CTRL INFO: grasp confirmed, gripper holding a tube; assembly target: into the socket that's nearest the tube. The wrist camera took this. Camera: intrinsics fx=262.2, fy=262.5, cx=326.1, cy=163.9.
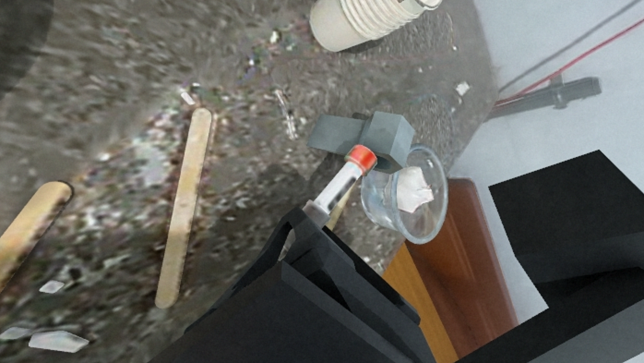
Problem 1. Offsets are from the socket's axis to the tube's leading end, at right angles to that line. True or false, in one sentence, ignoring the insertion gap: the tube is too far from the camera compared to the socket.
False, it is not too far from the camera.
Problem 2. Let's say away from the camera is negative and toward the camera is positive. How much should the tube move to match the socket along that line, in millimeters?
-18.6 mm
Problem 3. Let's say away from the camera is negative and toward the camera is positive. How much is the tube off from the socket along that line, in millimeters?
+18.6 mm
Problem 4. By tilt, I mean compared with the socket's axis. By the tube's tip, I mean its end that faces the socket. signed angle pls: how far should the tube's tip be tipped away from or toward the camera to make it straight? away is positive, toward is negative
+3°
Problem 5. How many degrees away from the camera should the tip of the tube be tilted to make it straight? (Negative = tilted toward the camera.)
3°
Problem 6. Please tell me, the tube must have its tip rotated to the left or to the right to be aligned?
To the left.
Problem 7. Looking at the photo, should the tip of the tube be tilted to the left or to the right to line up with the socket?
To the left.
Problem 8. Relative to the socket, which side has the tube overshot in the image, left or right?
Left
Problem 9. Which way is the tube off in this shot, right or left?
It's off to the left.
